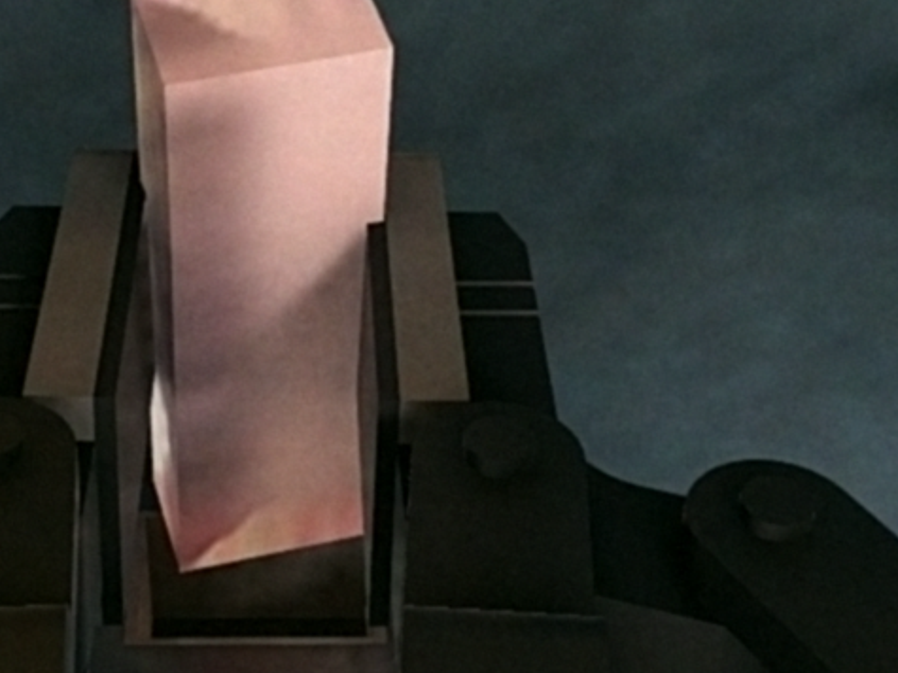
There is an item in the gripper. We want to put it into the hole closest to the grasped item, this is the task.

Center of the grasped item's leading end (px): [260, 510]
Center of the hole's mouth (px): [256, 575]
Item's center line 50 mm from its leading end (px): [266, 166]
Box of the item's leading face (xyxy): [154, 445, 368, 578]
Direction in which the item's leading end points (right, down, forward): [-0.05, 0.69, 0.72]
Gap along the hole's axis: 2.7 mm
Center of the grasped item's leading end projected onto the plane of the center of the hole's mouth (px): [261, 527]
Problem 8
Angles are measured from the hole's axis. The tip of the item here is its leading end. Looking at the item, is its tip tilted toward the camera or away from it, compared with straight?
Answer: away
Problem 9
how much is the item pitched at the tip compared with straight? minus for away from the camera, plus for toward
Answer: -6°
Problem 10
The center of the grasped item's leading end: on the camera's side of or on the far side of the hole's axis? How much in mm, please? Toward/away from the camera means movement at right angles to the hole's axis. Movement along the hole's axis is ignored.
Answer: Far side, 5.9 mm
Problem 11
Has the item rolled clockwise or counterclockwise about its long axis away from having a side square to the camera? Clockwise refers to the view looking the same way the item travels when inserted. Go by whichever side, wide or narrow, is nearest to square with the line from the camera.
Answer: Counterclockwise
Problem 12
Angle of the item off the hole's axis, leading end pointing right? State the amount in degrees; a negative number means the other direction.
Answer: -1
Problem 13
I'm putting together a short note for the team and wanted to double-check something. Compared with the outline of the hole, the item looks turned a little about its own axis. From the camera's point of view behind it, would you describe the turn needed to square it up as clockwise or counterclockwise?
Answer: Clockwise
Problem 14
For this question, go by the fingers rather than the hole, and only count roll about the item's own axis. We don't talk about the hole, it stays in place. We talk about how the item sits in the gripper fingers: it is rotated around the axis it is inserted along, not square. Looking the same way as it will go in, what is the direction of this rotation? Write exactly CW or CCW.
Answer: CCW
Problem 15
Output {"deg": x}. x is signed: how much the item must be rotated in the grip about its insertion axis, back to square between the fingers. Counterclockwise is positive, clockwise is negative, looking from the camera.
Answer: {"deg": -16}
